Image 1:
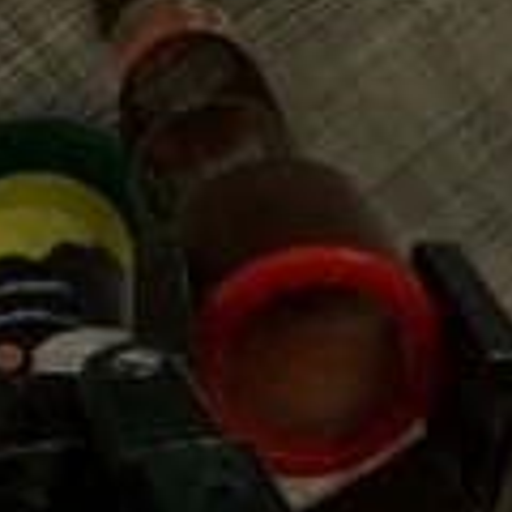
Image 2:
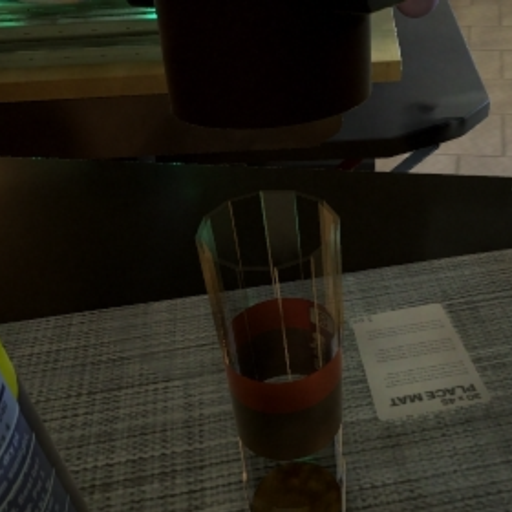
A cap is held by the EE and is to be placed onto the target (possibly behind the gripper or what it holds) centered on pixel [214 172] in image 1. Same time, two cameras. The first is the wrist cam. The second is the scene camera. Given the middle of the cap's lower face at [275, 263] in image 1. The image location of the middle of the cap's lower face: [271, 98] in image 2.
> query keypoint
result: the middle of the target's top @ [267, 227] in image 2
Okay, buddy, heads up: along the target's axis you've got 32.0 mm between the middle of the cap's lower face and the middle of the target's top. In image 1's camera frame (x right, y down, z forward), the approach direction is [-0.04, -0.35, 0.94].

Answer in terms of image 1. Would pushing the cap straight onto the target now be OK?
Not yet. Swing the cap's tail end 7.7° away from the viewer, pivoting on its leading end. Shift the cap 5 mm to the left and 3 mm toward the viewer. Then push it straight on.
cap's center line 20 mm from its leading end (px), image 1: [290, 320]
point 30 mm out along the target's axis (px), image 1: [239, 254]
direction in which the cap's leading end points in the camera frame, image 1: [0.04, -0.24, 0.97]
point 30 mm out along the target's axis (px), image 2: [250, 102]
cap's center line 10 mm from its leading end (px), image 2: [265, 43]
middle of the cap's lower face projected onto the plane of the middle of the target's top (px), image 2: [287, 234]
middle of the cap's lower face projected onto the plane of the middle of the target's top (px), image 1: [243, 176]
